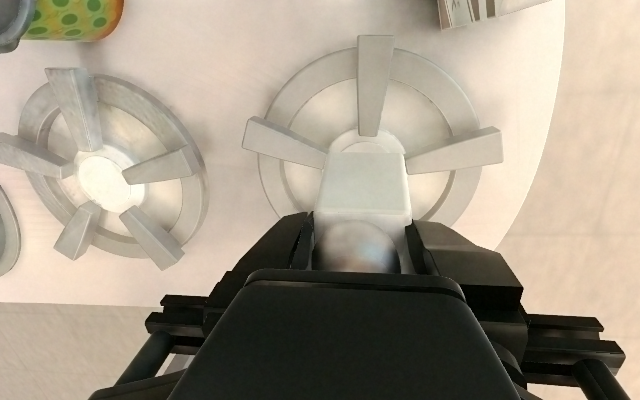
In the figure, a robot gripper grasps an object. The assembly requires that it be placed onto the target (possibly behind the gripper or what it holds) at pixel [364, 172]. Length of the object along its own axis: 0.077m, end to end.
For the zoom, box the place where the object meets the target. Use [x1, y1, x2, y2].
[230, 80, 470, 320]
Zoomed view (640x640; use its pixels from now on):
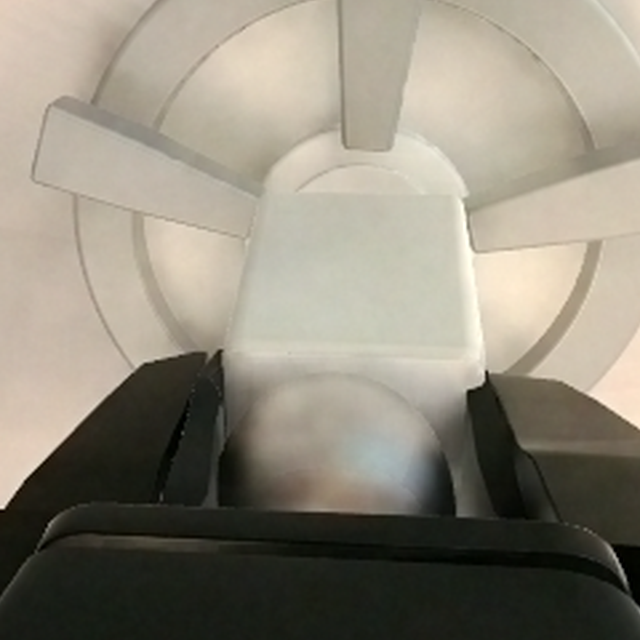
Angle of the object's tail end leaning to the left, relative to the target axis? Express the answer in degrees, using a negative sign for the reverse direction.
0.3
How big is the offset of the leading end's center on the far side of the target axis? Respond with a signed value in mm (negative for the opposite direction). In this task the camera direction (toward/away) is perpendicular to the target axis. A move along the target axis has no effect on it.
-4.7
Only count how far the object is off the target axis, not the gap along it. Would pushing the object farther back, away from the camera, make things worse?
No
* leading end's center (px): (356, 287)
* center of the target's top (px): (358, 247)
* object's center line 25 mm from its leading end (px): (353, 348)
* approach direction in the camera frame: [0.13, -0.43, 0.89]
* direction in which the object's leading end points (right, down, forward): [0.14, -0.40, 0.91]
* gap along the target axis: 33.5 mm
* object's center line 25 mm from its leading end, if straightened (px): (354, 352)
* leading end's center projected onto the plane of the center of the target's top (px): (358, 226)
